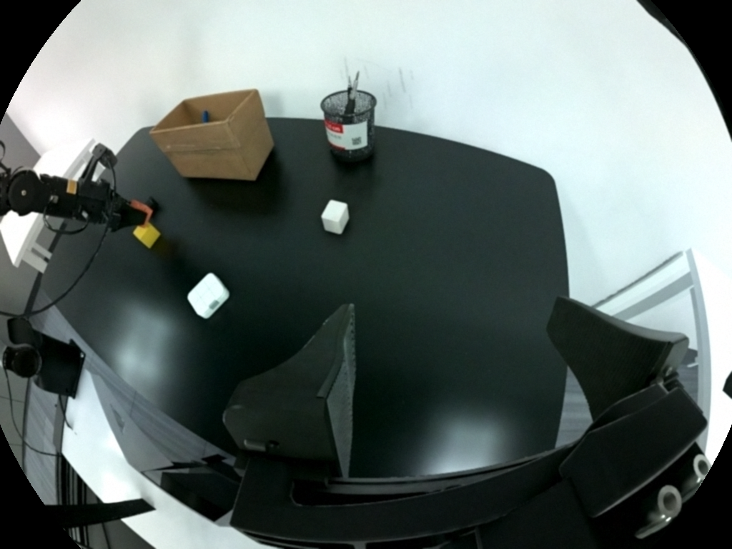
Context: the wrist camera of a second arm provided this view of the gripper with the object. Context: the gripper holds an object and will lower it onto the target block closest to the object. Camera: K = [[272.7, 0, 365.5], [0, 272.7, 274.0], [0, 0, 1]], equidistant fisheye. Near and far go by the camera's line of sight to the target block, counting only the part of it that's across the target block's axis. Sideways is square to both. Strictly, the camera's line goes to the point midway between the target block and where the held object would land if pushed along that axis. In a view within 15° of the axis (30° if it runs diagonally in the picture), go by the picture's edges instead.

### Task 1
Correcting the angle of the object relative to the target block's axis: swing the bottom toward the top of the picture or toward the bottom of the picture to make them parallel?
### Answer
down
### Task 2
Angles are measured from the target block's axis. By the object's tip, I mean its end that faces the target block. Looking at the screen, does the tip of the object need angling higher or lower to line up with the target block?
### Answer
Lower
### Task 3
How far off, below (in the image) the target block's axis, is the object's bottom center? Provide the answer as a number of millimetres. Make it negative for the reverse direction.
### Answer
-20.0
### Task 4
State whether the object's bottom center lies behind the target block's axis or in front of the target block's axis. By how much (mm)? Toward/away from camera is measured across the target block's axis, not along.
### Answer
Hard to tell from this view: probably between 13.0 mm in front and 3.0 mm behind. A closer look or another angle would help.
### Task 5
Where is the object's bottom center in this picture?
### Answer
(145, 216)
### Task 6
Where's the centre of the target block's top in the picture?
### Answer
(141, 228)
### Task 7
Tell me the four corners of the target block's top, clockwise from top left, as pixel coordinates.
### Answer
(144, 218), (151, 224), (139, 239), (132, 232)
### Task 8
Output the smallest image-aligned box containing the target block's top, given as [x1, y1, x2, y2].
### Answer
[132, 218, 151, 239]
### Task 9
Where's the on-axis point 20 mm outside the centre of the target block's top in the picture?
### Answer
(135, 222)
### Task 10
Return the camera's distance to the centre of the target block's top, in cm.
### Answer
54.8 cm
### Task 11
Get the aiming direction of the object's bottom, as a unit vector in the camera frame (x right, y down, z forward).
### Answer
[0.18, 0.14, 0.97]
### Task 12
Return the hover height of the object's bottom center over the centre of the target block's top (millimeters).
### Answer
11.7
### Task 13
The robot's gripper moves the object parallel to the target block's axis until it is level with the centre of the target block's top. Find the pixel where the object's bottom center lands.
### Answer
(149, 220)
